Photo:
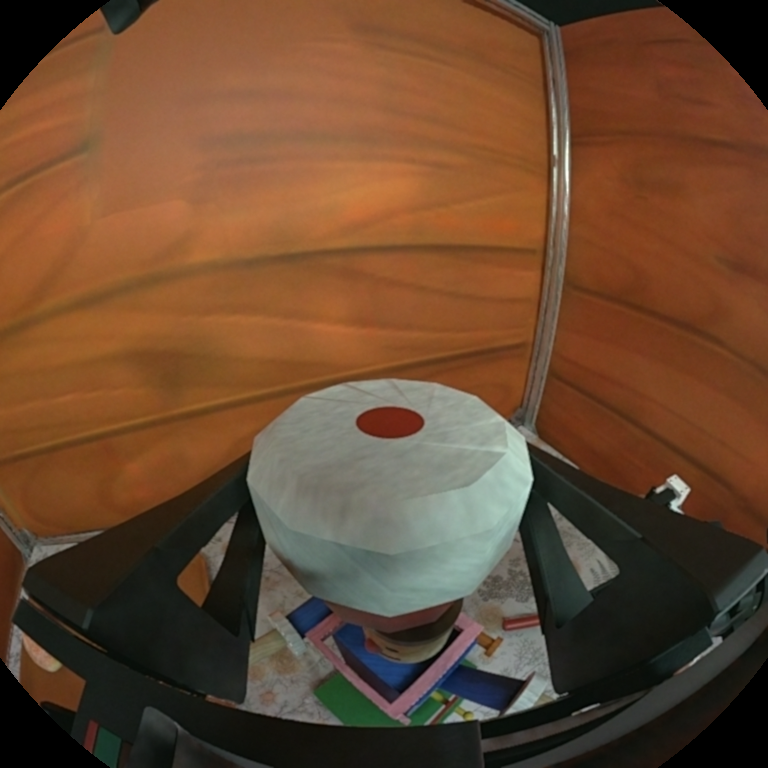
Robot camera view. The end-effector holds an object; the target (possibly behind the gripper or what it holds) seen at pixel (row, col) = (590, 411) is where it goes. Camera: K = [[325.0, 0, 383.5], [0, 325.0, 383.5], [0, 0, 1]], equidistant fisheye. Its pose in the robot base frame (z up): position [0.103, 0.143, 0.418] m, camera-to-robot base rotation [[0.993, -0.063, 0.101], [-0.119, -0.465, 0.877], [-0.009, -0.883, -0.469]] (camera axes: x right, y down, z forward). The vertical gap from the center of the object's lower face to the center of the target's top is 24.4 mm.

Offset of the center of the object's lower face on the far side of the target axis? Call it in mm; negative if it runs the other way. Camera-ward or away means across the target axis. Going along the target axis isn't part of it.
-1.2
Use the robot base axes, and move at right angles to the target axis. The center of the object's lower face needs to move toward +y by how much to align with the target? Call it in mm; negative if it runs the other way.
-0.8
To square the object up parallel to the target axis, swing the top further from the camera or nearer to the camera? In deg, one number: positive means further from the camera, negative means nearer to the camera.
-6
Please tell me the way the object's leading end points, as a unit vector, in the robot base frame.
[-0.02, -0.11, -0.99]
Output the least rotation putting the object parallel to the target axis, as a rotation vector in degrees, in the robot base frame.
[6, -1, 0]
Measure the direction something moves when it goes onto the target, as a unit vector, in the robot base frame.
[0.00, 0.00, -1.00]
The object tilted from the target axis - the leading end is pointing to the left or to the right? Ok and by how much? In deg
0°
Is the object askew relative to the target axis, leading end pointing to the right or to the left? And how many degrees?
0°
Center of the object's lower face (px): [389, 563]
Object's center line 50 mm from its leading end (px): [389, 453]
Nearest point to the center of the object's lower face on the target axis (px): [415, 562]
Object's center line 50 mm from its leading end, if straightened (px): [389, 466]
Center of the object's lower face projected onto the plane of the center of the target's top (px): [388, 591]
